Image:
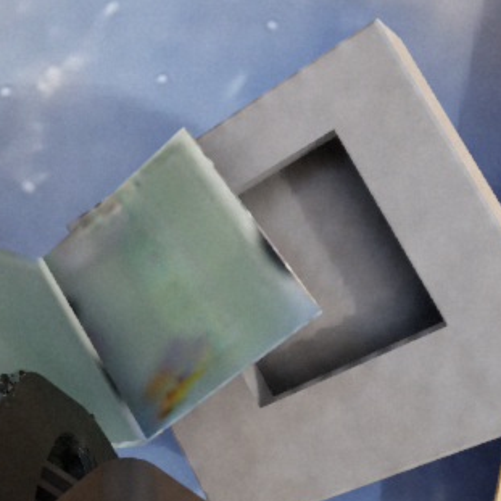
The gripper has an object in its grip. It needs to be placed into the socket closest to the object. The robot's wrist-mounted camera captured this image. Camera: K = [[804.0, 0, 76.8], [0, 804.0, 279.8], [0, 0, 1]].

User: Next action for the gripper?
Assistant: Tilt the object's back end 14 degrees down in the image, pivoting on its leading end. Turn it 11 degrees clockwise, as seen from its back end. Shift the object 7 mm down in the image and 16 mm towards the camera. Then push it straight in.
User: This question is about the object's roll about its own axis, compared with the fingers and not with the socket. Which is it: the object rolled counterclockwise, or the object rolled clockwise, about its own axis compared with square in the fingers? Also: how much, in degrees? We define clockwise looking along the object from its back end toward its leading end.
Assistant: 2 degrees clockwise
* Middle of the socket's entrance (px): [295, 274]
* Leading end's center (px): [166, 286]
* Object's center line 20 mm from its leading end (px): [112, 273]
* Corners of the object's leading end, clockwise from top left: [41, 265], [188, 130], [323, 312], [144, 445]
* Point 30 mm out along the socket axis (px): [252, 294]
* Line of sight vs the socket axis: 16 degrees
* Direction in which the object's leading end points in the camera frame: [0.56, 0.12, 0.82]
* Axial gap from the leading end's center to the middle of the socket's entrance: 30 mm
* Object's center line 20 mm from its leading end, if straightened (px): [120, 301]
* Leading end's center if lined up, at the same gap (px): [252, 294]
